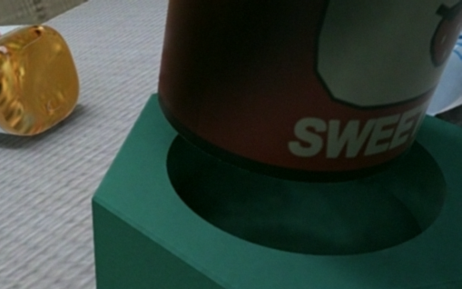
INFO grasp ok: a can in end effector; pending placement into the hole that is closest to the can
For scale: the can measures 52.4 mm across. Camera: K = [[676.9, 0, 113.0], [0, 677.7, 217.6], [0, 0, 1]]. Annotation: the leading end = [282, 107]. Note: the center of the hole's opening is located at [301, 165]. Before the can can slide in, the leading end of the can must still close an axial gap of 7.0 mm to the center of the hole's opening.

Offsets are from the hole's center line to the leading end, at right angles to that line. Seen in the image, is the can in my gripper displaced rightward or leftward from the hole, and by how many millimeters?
Leftward, 5.7 mm
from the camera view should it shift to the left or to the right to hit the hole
to the right
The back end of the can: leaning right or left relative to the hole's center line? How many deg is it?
Right, 6°
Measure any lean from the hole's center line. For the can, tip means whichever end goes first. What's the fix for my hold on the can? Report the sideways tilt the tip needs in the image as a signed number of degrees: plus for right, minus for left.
6°
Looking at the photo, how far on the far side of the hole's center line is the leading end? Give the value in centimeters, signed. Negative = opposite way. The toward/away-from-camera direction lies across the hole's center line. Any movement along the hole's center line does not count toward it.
1.00
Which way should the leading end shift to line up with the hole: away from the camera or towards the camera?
Towards
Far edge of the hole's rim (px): [310, 101]
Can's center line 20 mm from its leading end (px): [306, 16]
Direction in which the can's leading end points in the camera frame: [-0.07, 0.76, 0.65]
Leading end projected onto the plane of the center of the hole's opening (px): [277, 136]
